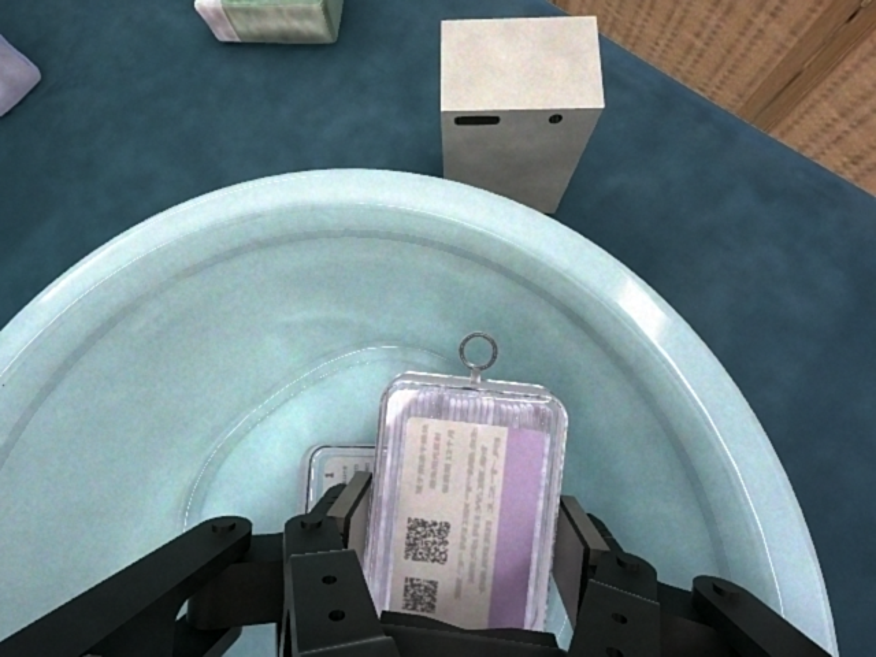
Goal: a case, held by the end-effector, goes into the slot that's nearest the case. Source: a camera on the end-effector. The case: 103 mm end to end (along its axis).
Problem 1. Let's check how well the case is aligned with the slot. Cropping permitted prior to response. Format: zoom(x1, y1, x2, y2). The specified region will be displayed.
zoom(250, 30, 780, 560)
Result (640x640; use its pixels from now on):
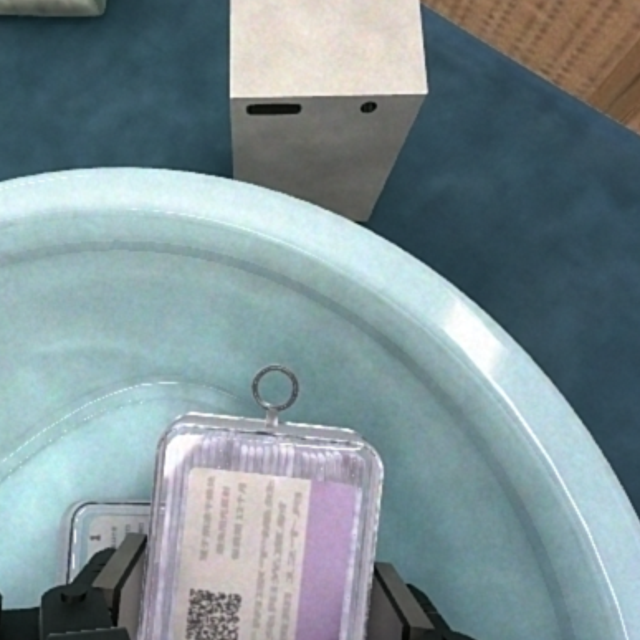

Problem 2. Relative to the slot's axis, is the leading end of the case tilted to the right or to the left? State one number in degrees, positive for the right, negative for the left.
6.5

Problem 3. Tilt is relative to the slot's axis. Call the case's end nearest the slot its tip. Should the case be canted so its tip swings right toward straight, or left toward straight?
Left

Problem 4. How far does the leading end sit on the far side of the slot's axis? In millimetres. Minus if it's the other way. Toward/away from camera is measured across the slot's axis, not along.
0.7

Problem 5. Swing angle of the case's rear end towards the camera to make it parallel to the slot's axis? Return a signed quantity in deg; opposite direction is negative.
13.6

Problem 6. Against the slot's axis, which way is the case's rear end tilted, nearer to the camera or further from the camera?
further

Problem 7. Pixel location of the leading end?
(277, 364)

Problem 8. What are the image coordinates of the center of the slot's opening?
(273, 109)

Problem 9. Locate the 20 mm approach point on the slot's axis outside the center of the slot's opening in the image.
(274, 169)

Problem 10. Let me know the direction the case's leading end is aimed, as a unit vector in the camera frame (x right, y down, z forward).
[0.10, -0.99, -0.02]

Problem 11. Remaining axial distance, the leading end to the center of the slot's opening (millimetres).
77.2 mm

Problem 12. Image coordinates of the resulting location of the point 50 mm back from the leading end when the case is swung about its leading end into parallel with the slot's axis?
(280, 566)

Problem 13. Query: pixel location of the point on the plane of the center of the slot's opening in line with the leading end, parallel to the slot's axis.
(274, 110)
